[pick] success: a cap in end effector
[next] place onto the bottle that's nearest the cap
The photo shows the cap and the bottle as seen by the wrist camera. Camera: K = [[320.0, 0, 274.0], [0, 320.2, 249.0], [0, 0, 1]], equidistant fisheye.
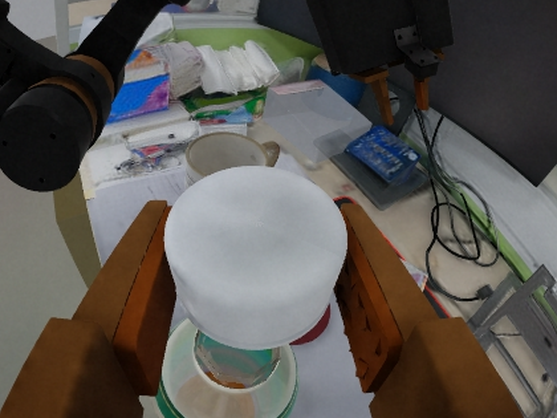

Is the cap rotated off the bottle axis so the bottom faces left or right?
right
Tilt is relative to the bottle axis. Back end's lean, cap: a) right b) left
b
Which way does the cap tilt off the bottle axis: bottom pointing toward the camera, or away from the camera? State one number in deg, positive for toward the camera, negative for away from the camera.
-2
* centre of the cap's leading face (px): (254, 276)
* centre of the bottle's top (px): (240, 336)
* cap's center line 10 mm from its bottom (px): (255, 244)
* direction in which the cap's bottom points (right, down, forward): [-0.07, 0.59, 0.80]
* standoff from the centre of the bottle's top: 32 mm
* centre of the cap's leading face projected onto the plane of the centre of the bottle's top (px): (235, 334)
